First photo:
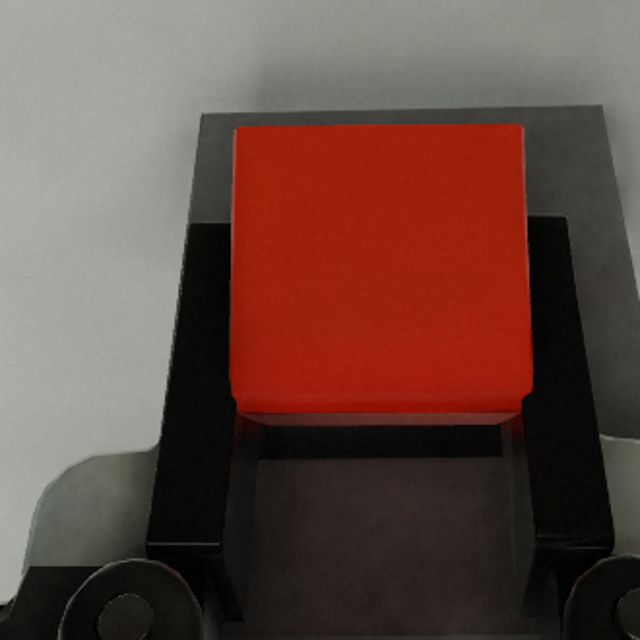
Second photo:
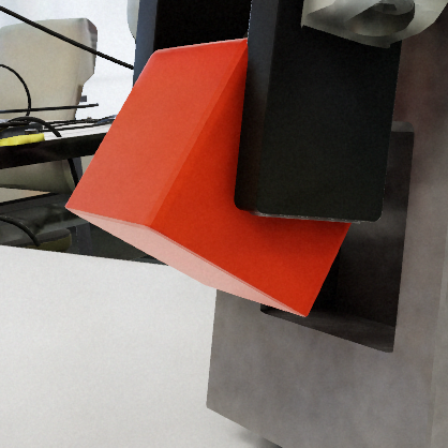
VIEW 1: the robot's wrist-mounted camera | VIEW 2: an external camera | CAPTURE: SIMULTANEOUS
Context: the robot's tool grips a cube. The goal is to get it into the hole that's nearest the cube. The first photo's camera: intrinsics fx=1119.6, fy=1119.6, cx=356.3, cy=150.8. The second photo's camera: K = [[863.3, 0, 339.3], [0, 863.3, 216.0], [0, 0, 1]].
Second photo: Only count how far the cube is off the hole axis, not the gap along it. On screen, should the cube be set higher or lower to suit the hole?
lower

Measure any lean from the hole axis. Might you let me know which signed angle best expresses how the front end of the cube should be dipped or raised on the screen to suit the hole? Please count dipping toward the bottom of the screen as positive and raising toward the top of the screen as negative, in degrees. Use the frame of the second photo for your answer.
-25°

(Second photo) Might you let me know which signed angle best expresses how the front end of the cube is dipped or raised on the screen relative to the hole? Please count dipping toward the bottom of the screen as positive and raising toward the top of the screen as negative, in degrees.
+25°

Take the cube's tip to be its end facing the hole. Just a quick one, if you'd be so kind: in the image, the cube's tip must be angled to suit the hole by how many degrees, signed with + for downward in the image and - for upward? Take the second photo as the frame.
-25°
